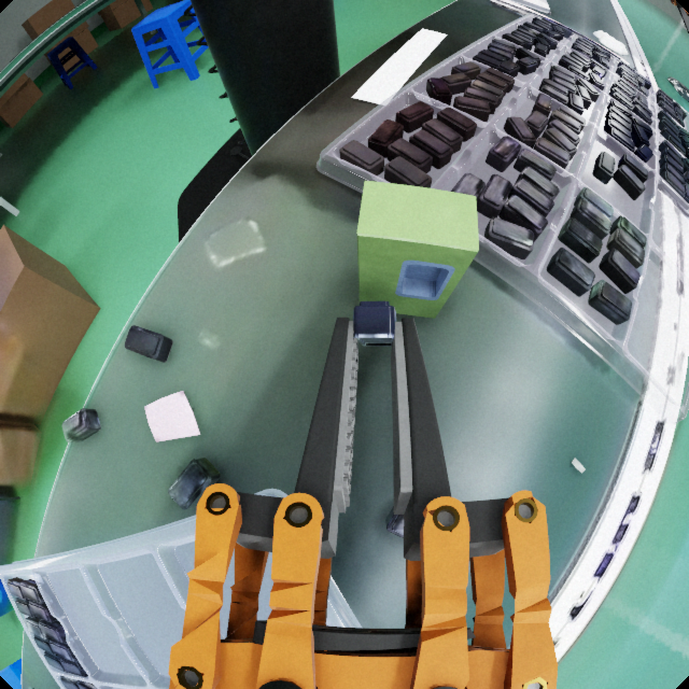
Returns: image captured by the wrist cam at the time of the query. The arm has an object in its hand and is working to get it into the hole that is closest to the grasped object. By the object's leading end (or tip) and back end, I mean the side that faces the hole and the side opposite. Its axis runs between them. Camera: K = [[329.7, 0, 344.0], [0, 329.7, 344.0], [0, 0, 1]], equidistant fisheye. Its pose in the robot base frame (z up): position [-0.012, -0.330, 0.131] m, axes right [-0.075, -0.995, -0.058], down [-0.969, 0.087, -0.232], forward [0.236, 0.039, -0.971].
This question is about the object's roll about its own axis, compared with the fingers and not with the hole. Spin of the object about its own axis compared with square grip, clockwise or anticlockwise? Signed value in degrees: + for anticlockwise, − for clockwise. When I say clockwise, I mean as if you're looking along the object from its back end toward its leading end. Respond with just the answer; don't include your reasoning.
6
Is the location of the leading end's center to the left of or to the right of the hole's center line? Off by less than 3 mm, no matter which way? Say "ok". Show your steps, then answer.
Leading end at (377, 308), hole at (422, 282)
Gap along the axis ≈ 13.2 mm
Pushed straight in, it lands at (380, 277)
Its miss has a component of 42.2 px to the left
Scale that way ≈ 2.52 px/mm
Offset = 42.2 / 2.52 = 16.7 mm
=> left
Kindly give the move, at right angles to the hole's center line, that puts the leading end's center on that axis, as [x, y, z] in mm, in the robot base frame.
[-3.6, -16.4, 0.1]
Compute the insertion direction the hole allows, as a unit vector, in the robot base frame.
[0.98, -0.21, 0.00]
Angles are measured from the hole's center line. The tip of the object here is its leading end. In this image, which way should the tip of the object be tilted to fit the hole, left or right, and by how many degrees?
Right, 6 degrees
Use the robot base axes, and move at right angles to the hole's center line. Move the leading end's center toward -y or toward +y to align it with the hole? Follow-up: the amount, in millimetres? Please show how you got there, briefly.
Move to the right ≈ 16.8 mm, along [-0.21, -0.97, 0.07]
Move further from the camera ≈ 1.0 mm, along [-0.01, -0.07, -1.00]
y: 16.8 × -0.97 + 1.0 × -0.07 = -16.4 mm
=> 16.4 mm -y
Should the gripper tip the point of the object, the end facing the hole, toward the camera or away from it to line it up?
Away from it
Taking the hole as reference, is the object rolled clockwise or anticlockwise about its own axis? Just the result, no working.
anticlockwise
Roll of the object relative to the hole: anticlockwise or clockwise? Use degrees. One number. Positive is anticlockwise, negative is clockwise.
7
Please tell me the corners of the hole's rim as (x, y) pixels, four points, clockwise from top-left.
(407, 263), (450, 269), (434, 298), (399, 293)
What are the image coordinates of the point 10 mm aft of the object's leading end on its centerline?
(376, 334)
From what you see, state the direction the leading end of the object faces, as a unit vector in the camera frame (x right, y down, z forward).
[0.02, -0.99, 0.11]
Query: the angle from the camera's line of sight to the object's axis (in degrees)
77
